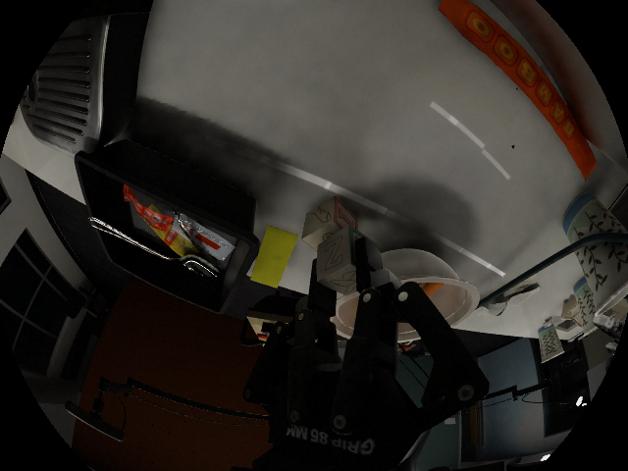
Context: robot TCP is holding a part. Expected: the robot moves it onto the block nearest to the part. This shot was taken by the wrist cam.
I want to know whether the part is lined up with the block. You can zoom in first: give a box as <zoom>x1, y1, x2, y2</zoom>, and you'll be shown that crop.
<zoom>260, 190, 410, 340</zoom>
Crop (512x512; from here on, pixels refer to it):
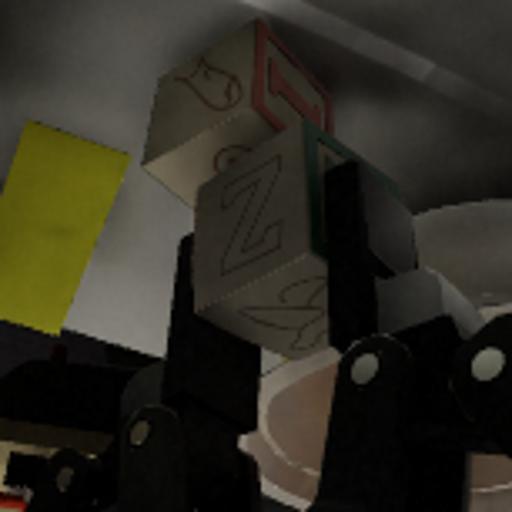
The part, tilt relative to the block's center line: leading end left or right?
Left
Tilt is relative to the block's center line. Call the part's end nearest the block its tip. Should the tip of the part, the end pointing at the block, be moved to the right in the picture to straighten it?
Yes
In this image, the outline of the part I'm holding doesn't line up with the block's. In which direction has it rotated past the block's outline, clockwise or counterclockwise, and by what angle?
Counterclockwise, 7.8°.
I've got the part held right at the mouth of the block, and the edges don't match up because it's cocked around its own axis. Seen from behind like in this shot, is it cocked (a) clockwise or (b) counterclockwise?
b
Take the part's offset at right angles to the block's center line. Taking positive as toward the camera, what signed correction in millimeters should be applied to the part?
-3.1 mm
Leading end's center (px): x=298, y=186
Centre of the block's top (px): x=238, y=178
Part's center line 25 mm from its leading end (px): x=302, y=293
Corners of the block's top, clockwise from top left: x=138, y=167, x=253, y=104, x=338, y=189, x=227, y=239
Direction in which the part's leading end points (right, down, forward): [0.06, -0.77, 0.64]
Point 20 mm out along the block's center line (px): x=233, y=254
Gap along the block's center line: 4.3 mm
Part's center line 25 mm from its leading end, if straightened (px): x=297, y=288
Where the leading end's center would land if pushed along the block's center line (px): x=298, y=170
